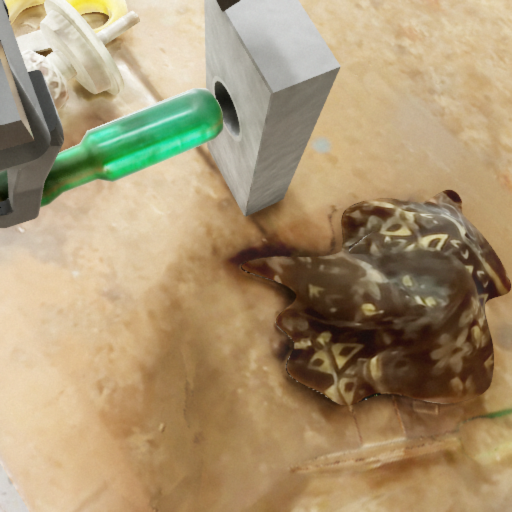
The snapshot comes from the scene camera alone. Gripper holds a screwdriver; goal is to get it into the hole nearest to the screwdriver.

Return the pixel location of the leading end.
(218, 108)

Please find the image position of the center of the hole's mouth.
(226, 109)

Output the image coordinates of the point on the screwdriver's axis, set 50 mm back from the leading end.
(116, 149)

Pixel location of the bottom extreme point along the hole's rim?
(236, 137)

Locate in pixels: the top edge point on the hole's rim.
(216, 81)

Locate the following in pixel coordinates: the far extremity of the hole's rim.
(219, 112)

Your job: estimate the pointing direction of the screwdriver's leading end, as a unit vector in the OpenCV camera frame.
[0.86, -0.44, 0.24]

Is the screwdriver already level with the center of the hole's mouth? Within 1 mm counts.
No

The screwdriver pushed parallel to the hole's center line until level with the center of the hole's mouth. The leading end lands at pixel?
(226, 105)

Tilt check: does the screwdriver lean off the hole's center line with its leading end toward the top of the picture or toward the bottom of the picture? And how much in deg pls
Up, 1°

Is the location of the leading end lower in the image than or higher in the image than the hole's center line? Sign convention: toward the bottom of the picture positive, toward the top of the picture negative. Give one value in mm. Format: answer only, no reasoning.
-2.0

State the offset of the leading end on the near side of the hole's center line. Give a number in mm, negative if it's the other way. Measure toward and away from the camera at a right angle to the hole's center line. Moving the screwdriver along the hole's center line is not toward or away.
2.0

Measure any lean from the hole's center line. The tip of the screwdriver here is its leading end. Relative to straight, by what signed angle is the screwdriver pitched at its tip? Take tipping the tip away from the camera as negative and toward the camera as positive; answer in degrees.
-2°
